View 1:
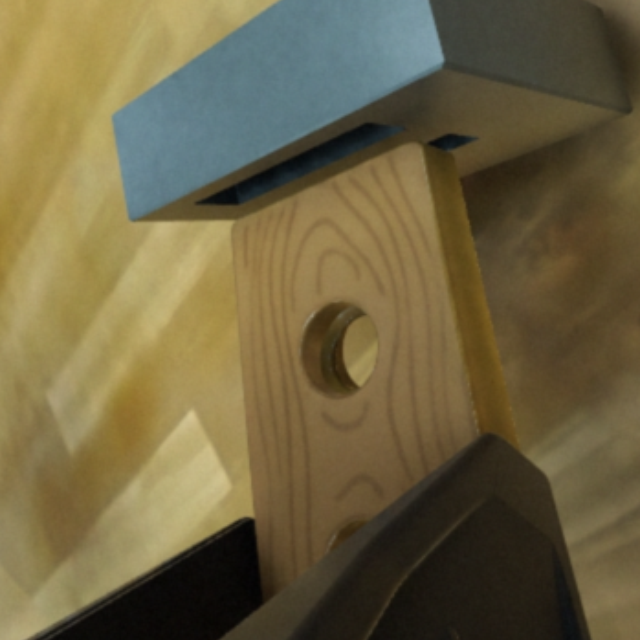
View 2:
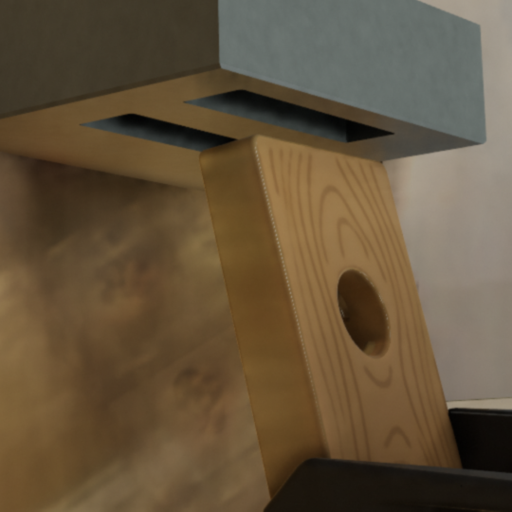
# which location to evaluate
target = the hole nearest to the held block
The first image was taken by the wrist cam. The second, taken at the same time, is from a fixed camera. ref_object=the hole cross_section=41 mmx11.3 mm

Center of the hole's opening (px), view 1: (293, 169)
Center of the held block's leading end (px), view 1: (332, 184)
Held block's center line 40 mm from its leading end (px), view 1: (370, 435)
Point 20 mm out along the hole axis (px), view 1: (318, 287)
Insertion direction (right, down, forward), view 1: [-0.21, -0.96, 0.19]
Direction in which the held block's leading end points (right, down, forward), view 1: [-0.13, -0.92, 0.36]
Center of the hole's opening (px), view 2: (296, 118)
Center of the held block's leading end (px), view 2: (296, 151)
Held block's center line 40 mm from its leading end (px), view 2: (353, 400)
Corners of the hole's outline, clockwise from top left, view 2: (181, 102), (241, 89), (399, 133), (343, 143)
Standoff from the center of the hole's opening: 4.0 mm
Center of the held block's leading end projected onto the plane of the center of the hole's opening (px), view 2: (295, 126)
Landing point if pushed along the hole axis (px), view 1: (327, 161)

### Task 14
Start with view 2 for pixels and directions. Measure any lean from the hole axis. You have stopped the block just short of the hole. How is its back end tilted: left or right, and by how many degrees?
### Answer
Right, 11°

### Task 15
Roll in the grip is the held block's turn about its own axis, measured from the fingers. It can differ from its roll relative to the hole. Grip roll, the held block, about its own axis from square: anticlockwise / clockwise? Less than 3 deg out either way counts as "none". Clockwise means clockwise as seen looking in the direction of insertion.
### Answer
none

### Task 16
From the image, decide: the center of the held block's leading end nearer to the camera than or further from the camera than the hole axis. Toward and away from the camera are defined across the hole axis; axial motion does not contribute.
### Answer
Further

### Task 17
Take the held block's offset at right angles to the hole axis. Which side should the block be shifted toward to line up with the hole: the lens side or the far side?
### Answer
the lens side

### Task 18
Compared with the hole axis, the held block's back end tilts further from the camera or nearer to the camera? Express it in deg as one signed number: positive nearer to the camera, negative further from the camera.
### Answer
3

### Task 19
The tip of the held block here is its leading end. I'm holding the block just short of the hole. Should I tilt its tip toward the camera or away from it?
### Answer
Toward the camera.

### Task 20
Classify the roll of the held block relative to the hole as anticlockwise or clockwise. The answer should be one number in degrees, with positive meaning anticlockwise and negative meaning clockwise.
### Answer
-4

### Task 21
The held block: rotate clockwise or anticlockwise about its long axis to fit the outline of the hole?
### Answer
Anticlockwise

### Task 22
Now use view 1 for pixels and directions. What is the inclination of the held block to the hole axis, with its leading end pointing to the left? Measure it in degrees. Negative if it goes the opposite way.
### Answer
-4

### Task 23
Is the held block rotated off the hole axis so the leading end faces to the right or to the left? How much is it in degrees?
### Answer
Right, 4 deg
